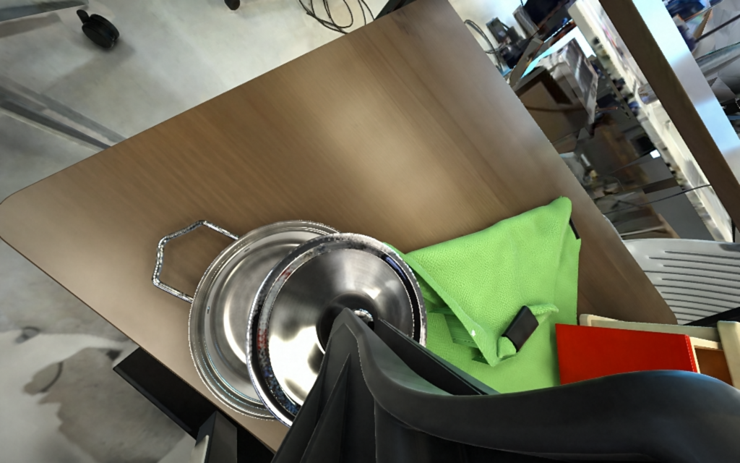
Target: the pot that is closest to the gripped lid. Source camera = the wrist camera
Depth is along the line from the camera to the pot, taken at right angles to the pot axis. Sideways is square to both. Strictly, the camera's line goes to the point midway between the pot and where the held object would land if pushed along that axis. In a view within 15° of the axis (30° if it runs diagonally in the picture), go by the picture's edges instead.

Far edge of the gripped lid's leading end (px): [423, 343]
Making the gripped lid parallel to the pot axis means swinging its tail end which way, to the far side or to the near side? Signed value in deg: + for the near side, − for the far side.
0
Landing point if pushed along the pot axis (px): [342, 323]
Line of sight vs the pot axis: 13 deg
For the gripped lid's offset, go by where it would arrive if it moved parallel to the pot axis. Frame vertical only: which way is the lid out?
Toward the bottom
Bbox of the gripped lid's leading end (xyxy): [244, 233, 425, 436]
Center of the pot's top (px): [302, 310]
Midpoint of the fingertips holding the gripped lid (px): [358, 318]
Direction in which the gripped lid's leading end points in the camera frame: [-0.44, 0.21, 0.87]
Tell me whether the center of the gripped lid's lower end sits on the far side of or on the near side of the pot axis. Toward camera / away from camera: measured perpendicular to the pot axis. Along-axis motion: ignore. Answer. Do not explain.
Far side
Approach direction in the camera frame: [-0.45, 0.22, 0.87]
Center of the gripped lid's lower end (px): [349, 325]
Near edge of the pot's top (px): [198, 284]
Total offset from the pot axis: 23.7 mm
